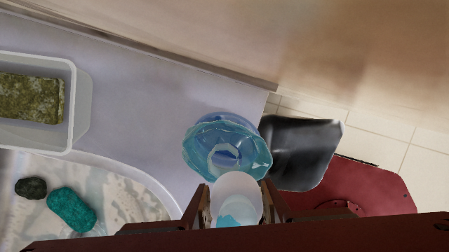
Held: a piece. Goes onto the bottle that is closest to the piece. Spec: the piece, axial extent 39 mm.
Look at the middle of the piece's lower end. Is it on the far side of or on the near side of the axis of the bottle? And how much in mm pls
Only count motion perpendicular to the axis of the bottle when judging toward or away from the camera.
far side, 9.9 mm
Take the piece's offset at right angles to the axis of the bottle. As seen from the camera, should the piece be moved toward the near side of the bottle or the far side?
near
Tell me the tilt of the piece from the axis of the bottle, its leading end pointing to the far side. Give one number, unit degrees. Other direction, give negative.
-2
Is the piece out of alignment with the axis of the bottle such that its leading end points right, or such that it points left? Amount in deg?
0°
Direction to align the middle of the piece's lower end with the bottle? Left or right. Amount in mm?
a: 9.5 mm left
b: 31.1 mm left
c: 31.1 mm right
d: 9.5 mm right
a
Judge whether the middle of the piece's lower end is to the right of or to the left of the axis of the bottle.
right
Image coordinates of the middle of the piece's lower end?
[235, 194]
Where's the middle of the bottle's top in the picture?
[223, 164]
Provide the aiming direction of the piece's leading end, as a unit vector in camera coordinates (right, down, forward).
[0.02, -0.17, 0.99]
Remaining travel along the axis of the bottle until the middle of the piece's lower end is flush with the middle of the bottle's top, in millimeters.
Unclear from this far: roughly 18 to 41 mm. A closer look would help.
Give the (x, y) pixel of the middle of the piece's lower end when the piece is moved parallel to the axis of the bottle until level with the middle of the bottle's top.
[235, 177]
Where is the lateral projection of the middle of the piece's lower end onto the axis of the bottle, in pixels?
[221, 178]
